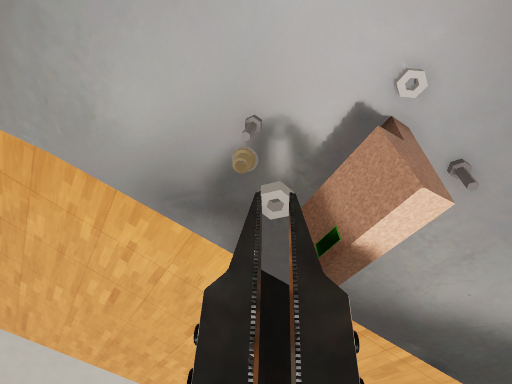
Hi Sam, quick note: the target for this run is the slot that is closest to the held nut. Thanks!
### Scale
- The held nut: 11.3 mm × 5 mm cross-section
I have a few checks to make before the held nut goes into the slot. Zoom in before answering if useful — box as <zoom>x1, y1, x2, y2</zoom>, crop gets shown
<zoom>200, 110, 410, 320</zoom>
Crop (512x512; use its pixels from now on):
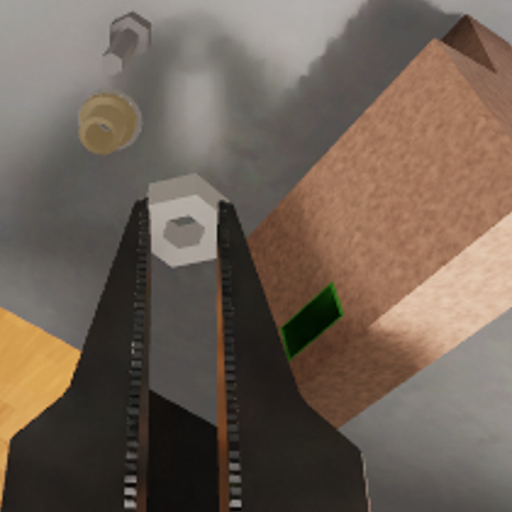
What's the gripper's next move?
Tilt the held nut's rear end 15 degrees down in the image, pivoting on its leading end. Shift the held nut 6.0 mm down in the image and 4.9 mm away from the camera. Then guide it straight in.
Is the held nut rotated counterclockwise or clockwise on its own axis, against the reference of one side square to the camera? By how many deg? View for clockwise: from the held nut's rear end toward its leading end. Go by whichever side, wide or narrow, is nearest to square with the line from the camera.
clockwise, 29 degrees
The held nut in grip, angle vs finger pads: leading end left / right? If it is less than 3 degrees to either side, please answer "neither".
right
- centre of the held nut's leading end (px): (216, 246)
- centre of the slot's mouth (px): (310, 322)
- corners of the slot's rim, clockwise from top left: (282, 327), (330, 284), (340, 315), (290, 358)
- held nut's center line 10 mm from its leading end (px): (165, 206)
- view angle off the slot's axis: 52 degrees
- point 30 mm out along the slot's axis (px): (148, 267)
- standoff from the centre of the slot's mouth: 23.3 mm
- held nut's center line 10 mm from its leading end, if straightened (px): (155, 224)
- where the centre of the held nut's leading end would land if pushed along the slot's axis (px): (341, 292)
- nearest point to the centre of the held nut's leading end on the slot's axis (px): (187, 280)
